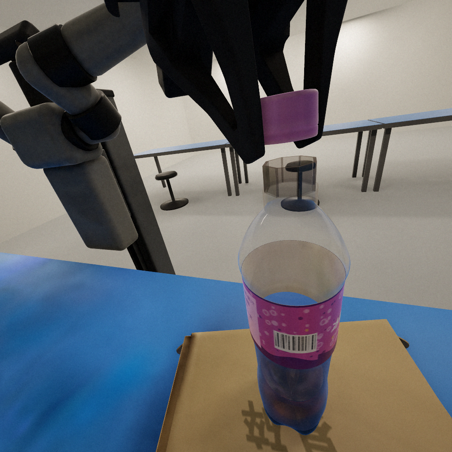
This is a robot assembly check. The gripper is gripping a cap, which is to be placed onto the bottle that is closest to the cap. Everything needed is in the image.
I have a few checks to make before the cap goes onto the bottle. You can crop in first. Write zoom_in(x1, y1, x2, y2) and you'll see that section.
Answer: zoom_in(220, 80, 340, 200)
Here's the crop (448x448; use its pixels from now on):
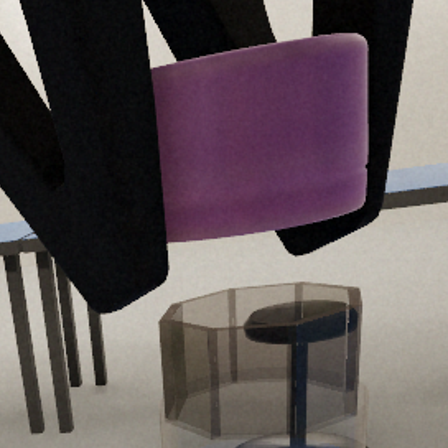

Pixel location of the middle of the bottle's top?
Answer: x=259, y=304

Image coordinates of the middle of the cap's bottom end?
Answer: x=231, y=220

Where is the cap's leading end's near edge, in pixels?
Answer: x=229, y=238

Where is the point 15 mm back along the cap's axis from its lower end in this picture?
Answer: x=227, y=80

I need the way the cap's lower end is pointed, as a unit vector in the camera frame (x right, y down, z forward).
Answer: [0.15, 0.87, 0.46]

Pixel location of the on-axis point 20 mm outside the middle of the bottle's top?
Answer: x=257, y=120

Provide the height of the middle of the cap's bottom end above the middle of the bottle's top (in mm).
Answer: 9.5 mm

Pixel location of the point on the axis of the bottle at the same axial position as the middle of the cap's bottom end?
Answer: x=258, y=221

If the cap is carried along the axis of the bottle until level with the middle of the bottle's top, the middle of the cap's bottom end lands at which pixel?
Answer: x=233, y=300

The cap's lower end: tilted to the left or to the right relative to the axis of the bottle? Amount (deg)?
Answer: right, 0.1°

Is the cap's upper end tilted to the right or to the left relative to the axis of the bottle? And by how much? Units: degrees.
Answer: left, 0.1°

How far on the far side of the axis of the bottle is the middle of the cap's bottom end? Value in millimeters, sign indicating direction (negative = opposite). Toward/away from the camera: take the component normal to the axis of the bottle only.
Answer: 4.1

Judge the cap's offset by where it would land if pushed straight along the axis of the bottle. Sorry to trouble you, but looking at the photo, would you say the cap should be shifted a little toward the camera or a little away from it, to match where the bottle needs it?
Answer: toward

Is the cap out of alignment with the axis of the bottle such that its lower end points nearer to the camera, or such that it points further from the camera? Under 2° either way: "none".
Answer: none

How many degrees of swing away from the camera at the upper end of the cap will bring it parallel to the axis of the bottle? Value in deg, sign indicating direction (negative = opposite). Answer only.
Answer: -0.2
